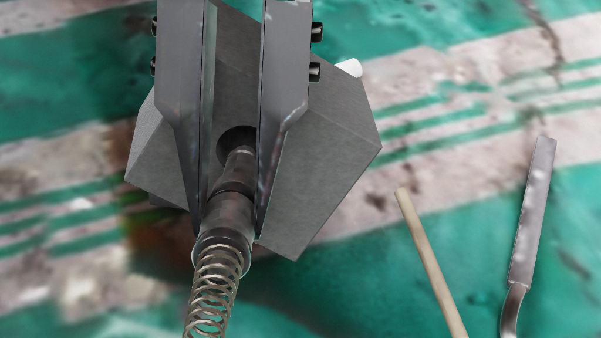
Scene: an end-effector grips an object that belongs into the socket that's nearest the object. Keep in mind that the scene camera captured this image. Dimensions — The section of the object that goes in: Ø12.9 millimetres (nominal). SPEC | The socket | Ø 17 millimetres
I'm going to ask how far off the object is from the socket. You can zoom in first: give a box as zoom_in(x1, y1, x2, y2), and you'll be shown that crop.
zoom_in(150, 90, 350, 290)
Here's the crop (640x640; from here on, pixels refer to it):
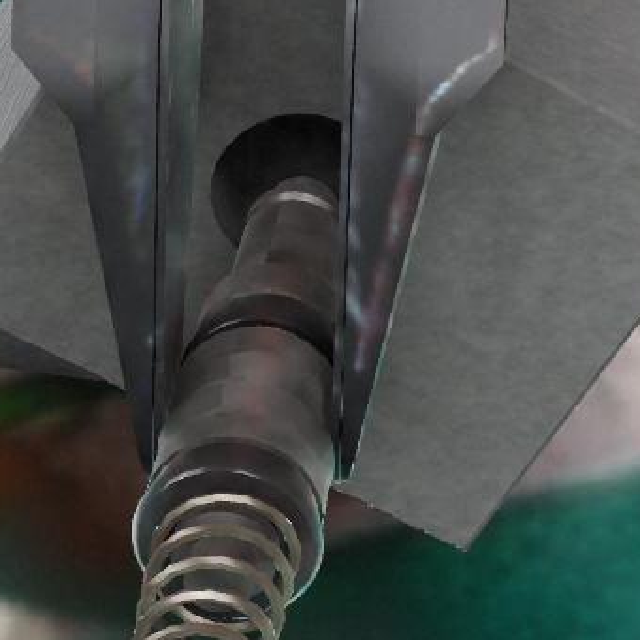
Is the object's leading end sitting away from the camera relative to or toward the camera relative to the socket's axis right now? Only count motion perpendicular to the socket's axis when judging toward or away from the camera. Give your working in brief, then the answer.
Leading end at (303, 209), socket at (300, 193)
Gap along the axis ≈ 6.2 mm
Pushed straight in, it lands at (302, 177)
Its miss has a component of 15.9 px toward the camera
Scale that way ≈ 9.24 px/mm
Offset = 15.9 / 9.24 = 1.7 mm
Final answer: Toward
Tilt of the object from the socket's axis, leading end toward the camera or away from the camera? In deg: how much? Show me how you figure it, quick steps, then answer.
Leading end at (303, 209)
50 mm back along its center line: (236, 502)
If it were straight, that would be at (309, 528)
The difference has a component of 25.0 px toward the camera
At about 10.63 px/mm, that's 25.0 / 10.63 = 2.4 mm
Its tail end leans asin(2.4 / 50) = 3° that way, so its leading end points away from the camera
Final answer: Away, 3°
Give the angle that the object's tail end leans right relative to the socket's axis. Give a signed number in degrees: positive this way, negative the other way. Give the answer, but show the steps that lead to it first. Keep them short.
Leading end at (303, 209)
50 mm back along its center line: (236, 502)
If it were straight, that would be at (309, 528)
The difference has a component of 72.9 px left
At about 13.11 px/mm, that's 72.9 / 13.11 = 5.6 mm
Its tail end leans asin(5.6 / 50) = 6° that way, so its leading end points right
Final answer: -6
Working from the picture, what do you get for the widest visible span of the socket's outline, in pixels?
180 px
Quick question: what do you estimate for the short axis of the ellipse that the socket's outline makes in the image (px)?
156 px
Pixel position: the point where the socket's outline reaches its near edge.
(298, 113)
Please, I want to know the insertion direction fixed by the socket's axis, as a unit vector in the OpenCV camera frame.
[-0.07, -0.50, 0.86]
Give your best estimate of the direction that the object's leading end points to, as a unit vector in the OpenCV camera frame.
[0.04, -0.46, 0.89]
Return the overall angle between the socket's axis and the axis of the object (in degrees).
7°
